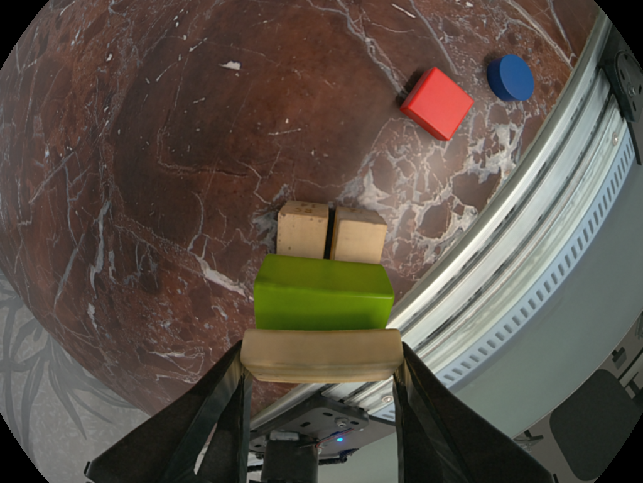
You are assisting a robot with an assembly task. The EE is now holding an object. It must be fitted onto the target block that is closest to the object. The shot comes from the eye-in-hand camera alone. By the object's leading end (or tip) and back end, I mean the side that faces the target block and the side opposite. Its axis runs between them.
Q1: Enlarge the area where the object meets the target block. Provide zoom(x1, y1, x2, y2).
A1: zoom(210, 190, 500, 480)
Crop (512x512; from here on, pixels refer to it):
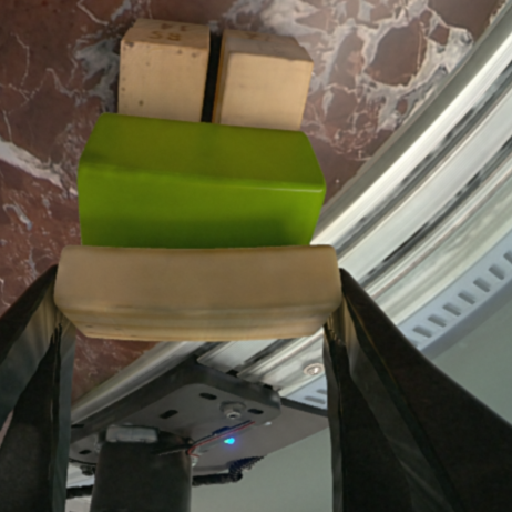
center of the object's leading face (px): (198, 271)
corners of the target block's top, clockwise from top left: (74, 164), (330, 188), (302, 274), (80, 255)
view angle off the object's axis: 67.9°
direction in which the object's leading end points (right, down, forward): [0.01, -0.70, 0.71]
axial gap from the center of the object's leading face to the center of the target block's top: 9.0 mm
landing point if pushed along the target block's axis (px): (199, 246)
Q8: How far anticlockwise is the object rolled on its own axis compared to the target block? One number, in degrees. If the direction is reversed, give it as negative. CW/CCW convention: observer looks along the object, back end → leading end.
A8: 6.3
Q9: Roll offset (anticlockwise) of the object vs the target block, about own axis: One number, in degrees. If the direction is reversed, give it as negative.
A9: 6.3
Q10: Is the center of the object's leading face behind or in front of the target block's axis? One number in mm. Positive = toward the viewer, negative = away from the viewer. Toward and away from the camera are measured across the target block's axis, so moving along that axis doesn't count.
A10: -6.6
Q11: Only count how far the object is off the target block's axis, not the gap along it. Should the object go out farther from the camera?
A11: No
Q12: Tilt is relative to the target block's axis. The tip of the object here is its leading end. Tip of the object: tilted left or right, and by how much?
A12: Left by 1.5°
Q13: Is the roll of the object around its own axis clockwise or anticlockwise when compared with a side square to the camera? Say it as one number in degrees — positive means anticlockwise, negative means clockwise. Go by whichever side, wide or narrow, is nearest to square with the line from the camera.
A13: 1.1
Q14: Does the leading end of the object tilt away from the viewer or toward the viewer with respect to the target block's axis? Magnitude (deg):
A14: toward, 21.5°
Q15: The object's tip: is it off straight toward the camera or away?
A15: Toward, by 21.5°.
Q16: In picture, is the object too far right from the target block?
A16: Yes
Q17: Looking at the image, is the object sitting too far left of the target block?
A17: No
